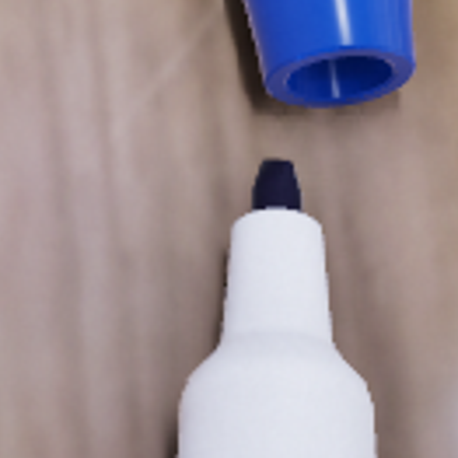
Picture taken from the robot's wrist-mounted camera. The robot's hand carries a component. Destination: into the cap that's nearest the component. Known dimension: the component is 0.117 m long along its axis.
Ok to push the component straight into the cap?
Not yet. Swing the component's back end 6° to the right and 9° further from the camera, pivoting on its leading end. Move the component 7.8 mm to the right and 4.5 mm nearer to the camera. Then slide it straight in.
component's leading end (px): [271, 153]
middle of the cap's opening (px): [340, 79]
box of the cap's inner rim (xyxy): [288, 57, 393, 99]
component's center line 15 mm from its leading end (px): [271, 290]
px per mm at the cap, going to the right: 10.0
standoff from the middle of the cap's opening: 5.3 mm
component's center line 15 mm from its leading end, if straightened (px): [289, 297]
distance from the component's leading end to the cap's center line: 9.0 mm
